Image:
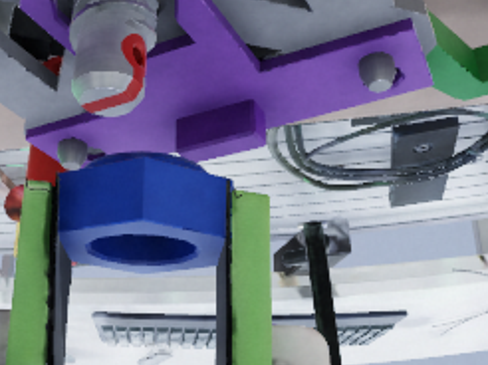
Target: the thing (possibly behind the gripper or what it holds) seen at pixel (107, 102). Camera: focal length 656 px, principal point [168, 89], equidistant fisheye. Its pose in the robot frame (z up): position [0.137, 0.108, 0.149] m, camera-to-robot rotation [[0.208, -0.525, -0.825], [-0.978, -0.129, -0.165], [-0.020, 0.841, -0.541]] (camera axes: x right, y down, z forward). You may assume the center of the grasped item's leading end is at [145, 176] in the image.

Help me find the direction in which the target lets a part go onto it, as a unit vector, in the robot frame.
[0.00, 0.00, -1.00]
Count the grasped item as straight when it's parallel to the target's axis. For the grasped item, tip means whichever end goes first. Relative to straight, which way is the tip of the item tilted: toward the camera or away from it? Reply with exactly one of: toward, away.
toward
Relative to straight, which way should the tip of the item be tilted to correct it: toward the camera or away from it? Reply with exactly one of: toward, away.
away
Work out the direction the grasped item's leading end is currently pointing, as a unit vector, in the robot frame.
[0.05, 0.01, -1.00]
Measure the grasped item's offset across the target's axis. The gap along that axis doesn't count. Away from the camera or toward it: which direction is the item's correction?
Toward the camera.
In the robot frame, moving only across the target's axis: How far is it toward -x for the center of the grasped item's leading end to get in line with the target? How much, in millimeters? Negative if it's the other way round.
-1.0
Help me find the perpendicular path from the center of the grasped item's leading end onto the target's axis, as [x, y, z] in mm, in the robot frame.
[1.0, 9.2, 0.0]
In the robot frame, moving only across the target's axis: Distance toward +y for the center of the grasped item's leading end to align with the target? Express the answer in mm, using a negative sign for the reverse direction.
9.2
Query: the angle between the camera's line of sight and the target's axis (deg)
59°
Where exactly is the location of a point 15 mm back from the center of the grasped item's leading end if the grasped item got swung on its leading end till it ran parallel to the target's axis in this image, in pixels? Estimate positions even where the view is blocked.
[142, 245]
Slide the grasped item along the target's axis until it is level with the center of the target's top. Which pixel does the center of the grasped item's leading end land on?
[148, 110]
